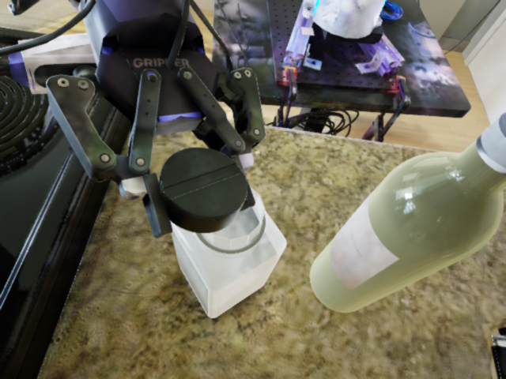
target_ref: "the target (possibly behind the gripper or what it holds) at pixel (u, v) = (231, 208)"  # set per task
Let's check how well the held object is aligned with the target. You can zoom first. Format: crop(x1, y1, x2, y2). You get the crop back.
crop(40, 50, 300, 310)
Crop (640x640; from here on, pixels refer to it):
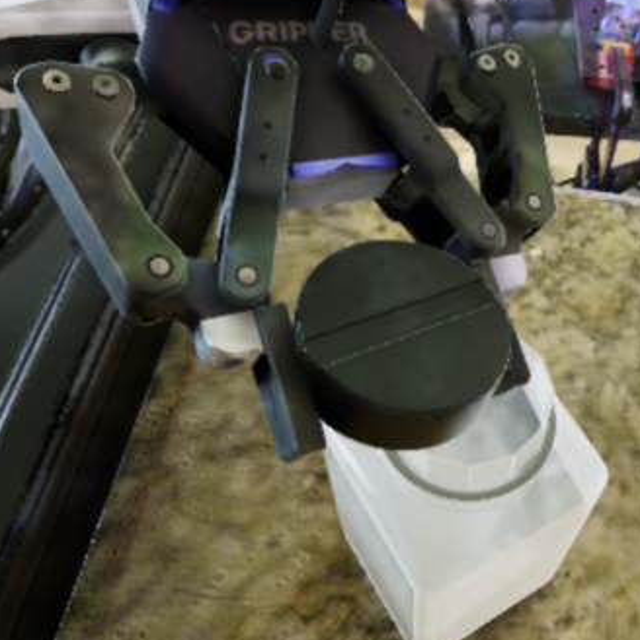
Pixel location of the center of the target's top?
(471, 390)
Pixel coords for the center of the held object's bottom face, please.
(394, 361)
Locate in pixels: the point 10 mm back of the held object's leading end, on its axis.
(401, 340)
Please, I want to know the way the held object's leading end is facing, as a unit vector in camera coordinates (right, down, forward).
[-0.32, 0.58, 0.75]
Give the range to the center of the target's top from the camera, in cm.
23.4 cm
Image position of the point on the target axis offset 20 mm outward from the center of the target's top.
(476, 356)
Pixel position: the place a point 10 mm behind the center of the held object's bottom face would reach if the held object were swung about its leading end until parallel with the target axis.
(393, 343)
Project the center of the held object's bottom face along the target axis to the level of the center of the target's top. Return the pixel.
(395, 388)
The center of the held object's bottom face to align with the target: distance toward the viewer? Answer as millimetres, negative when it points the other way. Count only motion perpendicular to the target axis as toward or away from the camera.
0
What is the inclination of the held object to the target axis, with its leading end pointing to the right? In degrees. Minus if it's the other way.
-12
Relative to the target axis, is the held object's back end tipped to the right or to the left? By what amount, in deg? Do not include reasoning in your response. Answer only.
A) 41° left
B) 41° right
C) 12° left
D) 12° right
D
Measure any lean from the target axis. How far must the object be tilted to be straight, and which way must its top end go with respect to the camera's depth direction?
7 degrees, top end toward the camera
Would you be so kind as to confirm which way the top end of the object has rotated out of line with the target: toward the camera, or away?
Away
